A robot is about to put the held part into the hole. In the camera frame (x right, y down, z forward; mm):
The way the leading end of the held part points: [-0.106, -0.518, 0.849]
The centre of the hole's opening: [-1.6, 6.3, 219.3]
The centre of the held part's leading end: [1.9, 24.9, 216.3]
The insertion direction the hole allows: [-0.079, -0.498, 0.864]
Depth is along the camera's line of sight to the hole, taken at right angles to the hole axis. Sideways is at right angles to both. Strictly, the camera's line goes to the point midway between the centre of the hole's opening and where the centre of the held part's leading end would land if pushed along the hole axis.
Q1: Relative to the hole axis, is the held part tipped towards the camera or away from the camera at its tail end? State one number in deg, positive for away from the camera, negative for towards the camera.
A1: +1.6
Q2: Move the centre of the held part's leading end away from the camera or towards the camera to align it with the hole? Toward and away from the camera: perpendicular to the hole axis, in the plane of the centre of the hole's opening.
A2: Towards
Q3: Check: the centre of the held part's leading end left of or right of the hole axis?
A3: Right
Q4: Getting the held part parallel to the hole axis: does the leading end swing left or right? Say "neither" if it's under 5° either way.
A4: neither
